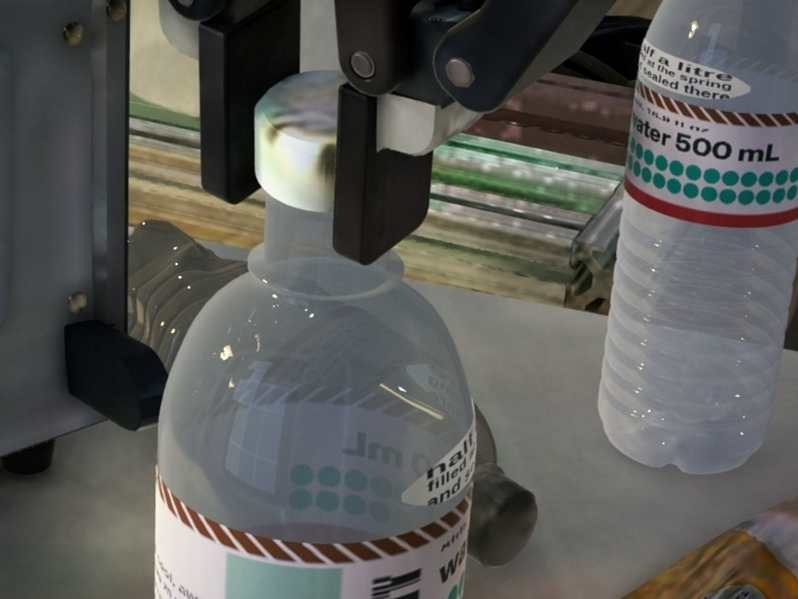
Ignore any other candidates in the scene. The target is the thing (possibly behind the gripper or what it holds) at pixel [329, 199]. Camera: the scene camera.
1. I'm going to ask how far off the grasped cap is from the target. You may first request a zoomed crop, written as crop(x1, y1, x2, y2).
crop(200, 50, 420, 270)
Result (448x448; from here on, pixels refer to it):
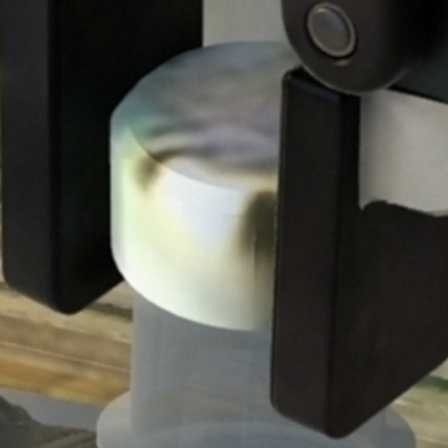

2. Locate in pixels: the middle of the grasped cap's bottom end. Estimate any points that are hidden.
(259, 241)

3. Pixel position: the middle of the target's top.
(263, 304)

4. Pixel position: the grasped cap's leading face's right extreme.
(407, 247)

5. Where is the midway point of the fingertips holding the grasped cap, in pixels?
(228, 322)

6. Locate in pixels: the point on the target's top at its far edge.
(266, 257)

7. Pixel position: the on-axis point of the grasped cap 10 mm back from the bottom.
(261, 151)

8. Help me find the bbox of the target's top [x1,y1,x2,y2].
[134, 257, 393, 354]

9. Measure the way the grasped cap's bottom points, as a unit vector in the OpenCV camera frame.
[-0.04, 0.77, 0.64]

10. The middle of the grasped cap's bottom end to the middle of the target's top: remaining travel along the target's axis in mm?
6.0 mm

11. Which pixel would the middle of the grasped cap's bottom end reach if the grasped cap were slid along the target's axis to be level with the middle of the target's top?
(256, 303)

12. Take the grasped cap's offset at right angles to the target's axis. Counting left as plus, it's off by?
0.7 mm

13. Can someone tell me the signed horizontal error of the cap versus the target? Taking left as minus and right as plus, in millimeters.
-0.7 mm

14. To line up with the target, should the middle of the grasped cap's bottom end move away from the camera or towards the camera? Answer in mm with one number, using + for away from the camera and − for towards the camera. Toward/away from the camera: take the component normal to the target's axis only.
-0.2

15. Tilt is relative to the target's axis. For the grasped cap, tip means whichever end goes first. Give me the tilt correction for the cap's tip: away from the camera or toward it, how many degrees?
Toward the camera, 15°

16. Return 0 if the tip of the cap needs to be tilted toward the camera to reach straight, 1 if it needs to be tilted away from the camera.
0

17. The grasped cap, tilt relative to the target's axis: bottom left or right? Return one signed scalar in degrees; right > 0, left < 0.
1
